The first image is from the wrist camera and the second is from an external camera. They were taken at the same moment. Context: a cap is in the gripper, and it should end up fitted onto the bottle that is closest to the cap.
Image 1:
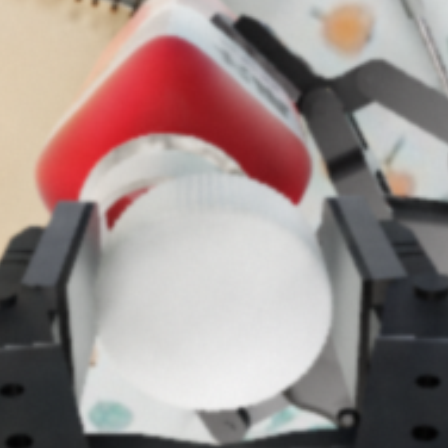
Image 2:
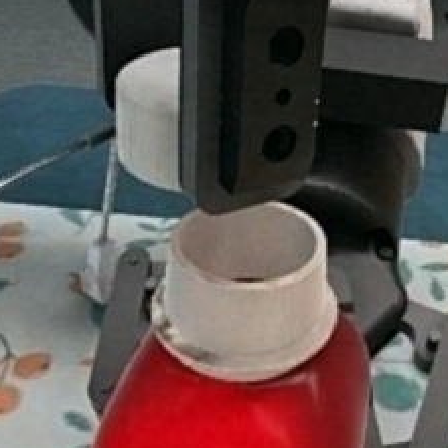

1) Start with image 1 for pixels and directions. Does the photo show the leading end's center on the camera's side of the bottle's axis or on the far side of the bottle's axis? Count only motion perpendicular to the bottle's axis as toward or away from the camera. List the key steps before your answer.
Image 1: leading end at (211,274), bottle at (164,252)
Image 2: leading end at (218,147), bottle at (249,237)
Let g be the gap along the axis, d the offset away from image 1's camera, and s the offset to the right in image 1
s ≈ 9.4 mm
In image 1 it looks 3.4 mm out along the axis: 0.42 g + 0.91 d - 0.06 s = 3.4
In image 2 it looks 18.4 mm out along the axis: 0.83 g + 0.25 d + 0.49 s = 18.4
Solving: g = 17.8 mm, d = -3.8 mm
So: camera's side
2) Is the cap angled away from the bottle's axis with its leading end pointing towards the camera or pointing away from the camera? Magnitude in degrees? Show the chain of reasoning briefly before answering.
Leading end at (211,274)
10 mm back along its center line: (212,299)
If it were straight, that would be at (212,299)
The difference has a component of 0.3 px towards the camera
At about 4.99 px/mm, that's 0.3 / 4.99 = 0.1 mm
Its back end leans asin(0.1 / 10) = 1° that way, so its leading end points away from the camera
So: away, 1°
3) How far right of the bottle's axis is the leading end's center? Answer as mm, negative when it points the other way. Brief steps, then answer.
Leading end at (211,274), bottle at (164,252)
Gap along the axis ≈ 17.6 mm
Pushed straight on, it lands at (210,237)
Its miss has a component of 46.3 px right
Scale that way ≈ 4.94 px/mm
Offset = 46.3 / 4.94 = 9.4 mm
So: 9.4
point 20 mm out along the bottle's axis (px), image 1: (159,296)
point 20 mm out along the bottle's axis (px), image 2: (254,152)
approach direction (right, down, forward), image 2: [-0.08, 0.94, 0.34]
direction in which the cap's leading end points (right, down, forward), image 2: [-0.08, 0.94, 0.34]
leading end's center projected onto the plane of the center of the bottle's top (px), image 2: (215,219)
